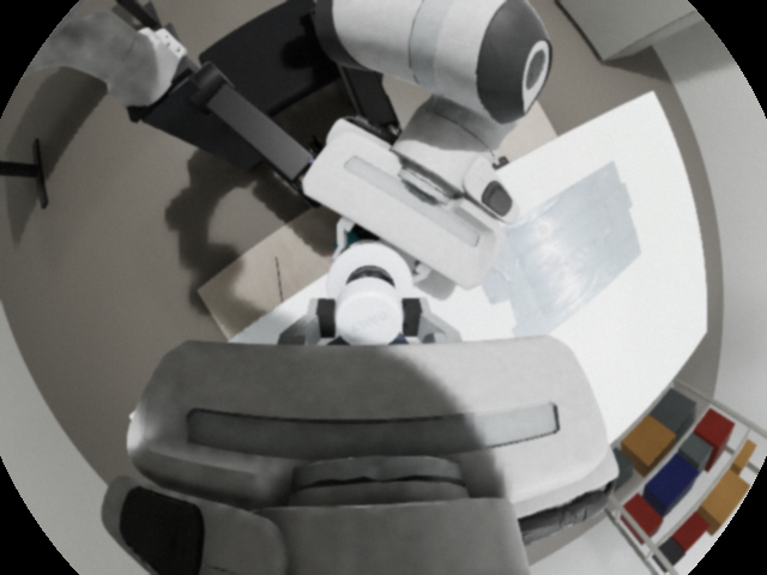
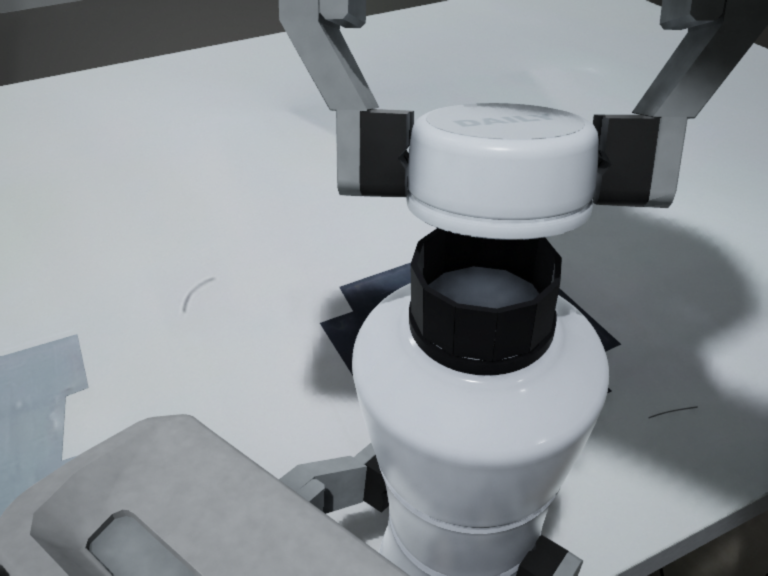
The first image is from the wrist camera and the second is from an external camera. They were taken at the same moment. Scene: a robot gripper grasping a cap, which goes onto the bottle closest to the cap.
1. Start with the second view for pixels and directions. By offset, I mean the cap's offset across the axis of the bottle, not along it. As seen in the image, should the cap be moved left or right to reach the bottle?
Left

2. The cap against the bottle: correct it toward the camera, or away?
toward the camera

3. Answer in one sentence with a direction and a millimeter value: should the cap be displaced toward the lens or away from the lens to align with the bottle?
It should be displaced 4.6 mm toward the lens.

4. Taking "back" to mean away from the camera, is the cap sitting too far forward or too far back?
too far back

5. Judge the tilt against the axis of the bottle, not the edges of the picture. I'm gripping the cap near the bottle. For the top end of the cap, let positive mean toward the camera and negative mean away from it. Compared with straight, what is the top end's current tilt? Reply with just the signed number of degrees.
-14

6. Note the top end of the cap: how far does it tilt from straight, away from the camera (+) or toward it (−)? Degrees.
14°

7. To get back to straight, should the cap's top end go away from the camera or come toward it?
Toward
